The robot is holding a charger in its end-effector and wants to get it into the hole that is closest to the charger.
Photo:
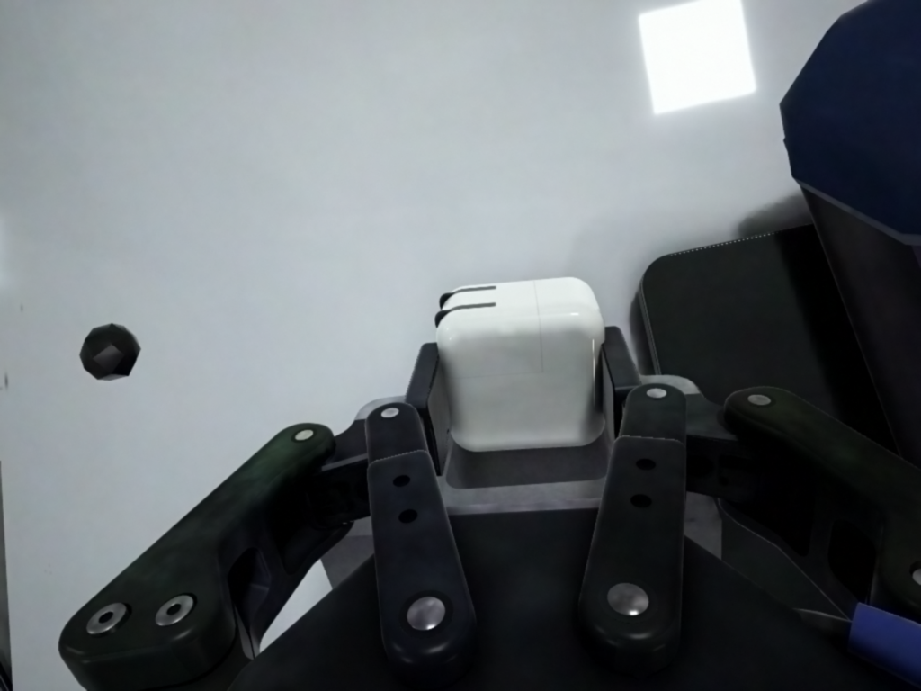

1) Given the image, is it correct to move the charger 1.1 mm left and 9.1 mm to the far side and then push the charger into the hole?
No. That move goes the wrong way. Swing the charger's tail end 4 deg left, pivoting on its leading end. Twist it 3 deg clockwise, as seen from its tail end. Move the charger 1.1 mm left and 9.1 mm to the near side. Then slide it straight in.
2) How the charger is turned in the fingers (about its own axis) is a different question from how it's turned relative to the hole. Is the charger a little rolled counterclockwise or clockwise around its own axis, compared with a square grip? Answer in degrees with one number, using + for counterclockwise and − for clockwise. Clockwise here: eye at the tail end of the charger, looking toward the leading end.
1
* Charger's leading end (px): (526, 427)
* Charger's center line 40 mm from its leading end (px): (517, 311)
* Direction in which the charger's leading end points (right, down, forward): [0.12, 0.89, 0.45]
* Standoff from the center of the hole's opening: 1.8 mm
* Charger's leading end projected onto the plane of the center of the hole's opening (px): (527, 432)
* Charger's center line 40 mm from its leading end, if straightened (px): (507, 311)
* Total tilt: 4 deg
